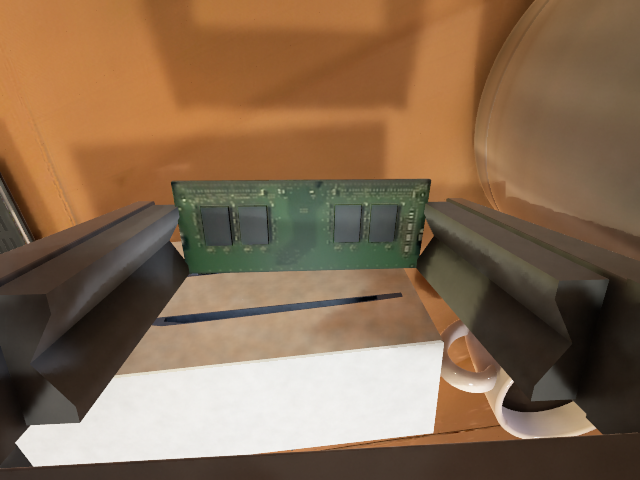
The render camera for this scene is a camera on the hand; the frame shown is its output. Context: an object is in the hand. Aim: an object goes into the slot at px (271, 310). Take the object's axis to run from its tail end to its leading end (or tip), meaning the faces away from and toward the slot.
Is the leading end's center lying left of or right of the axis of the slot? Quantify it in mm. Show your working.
Leading end at [305, 270], slot at [271, 310]
Gap along the axis ≈ 17.3 mm
Pushed straight in, it lands at [309, 314]
Its miss has a component of 37.1 px right
Scale that way ≈ 3.0 px/mm
Offset = 37.1 / 3.0 = 12.4 mm
=> right, 12.4 mm

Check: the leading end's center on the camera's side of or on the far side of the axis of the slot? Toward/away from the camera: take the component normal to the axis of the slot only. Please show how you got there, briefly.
Leading end at [305, 270], slot at [271, 310]
Gap along the axis ≈ 17.3 mm
Pushed straight in, it lands at [309, 314]
Its miss has a component of 10.8 px towards the camera
Scale that way ≈ 1.88 px/mm
Offset = 10.8 / 1.88 = 5.7 mm
=> camera's side

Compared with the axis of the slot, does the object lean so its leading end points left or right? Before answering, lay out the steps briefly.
Leading end at [305, 270]
20 mm back along its center line: [304, 209]
If it were straight, that would be at [298, 210]
The difference has a component of 6.3 px right
At about 3.54 px/mm, that's 6.3 / 3.54 = 1.8 mm
Its tail end leans asin(1.8 / 20) = 5° that way, so its leading end points left
=> left
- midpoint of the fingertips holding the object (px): [304, 229]
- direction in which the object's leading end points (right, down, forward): [-0.01, 0.90, 0.44]
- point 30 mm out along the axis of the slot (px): [258, 231]
